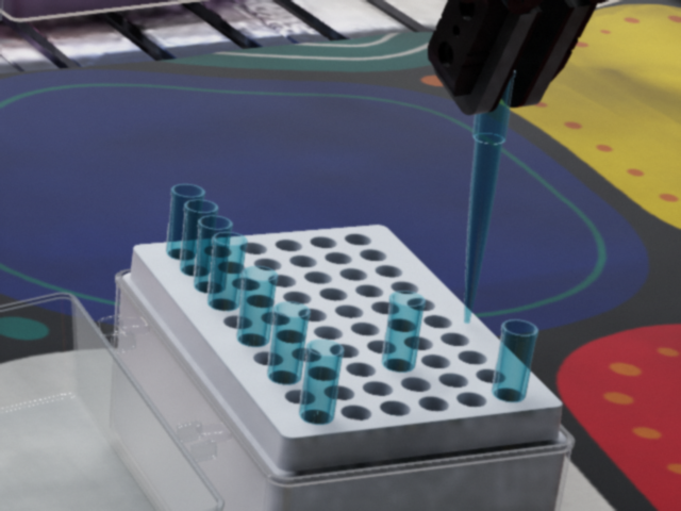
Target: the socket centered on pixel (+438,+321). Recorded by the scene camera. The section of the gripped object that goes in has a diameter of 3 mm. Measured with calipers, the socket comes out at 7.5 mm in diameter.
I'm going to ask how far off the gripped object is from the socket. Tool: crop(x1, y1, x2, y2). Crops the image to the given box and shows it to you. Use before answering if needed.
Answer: crop(400, 230, 550, 380)
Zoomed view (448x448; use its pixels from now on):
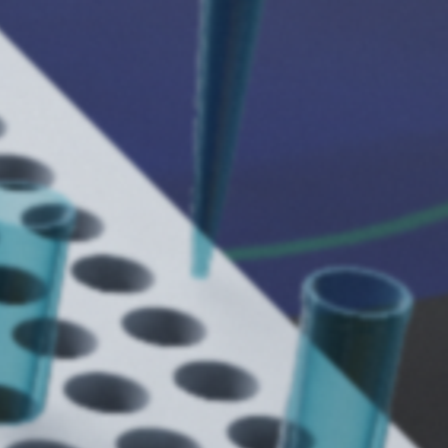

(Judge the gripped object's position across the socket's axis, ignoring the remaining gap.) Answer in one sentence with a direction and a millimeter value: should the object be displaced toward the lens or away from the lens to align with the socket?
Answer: It should be displaced 1.3 mm toward the lens.

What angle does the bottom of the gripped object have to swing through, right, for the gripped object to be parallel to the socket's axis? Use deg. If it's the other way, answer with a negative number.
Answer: -1

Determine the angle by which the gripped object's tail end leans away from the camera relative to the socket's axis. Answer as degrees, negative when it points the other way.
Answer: 2
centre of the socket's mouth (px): (113, 273)
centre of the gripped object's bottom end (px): (199, 276)
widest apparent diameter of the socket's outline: 85 px
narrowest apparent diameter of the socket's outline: 37 px
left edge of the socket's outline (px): (71, 267)
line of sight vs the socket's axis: 64 degrees

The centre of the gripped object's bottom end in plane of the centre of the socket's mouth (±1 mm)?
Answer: yes
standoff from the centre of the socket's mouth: 0.2 mm
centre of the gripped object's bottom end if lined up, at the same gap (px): (113, 271)
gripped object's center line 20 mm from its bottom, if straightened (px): (227, 72)
